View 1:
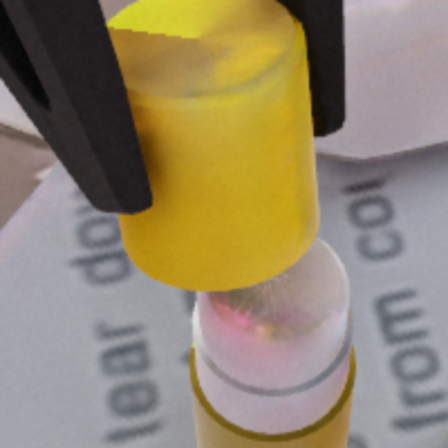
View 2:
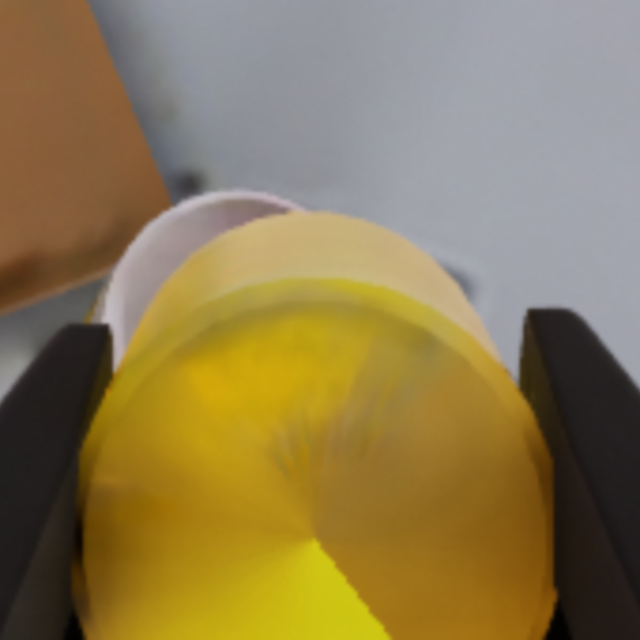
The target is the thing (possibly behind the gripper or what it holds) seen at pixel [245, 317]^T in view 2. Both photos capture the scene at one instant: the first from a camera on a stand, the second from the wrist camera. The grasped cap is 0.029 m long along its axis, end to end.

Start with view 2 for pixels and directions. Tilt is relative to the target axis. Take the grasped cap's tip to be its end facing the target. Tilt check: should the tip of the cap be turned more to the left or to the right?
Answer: left
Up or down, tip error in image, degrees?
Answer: Up 19.9°
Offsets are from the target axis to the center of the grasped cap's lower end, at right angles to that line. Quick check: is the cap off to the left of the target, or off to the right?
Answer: It's off to the right.
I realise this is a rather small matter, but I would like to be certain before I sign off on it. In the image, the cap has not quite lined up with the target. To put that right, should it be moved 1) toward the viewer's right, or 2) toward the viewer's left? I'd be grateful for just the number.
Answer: 2
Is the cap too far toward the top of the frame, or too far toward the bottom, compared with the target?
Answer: Too far toward the bottom
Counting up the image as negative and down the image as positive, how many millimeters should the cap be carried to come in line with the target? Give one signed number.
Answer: -7 mm
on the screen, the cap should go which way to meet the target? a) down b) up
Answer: b
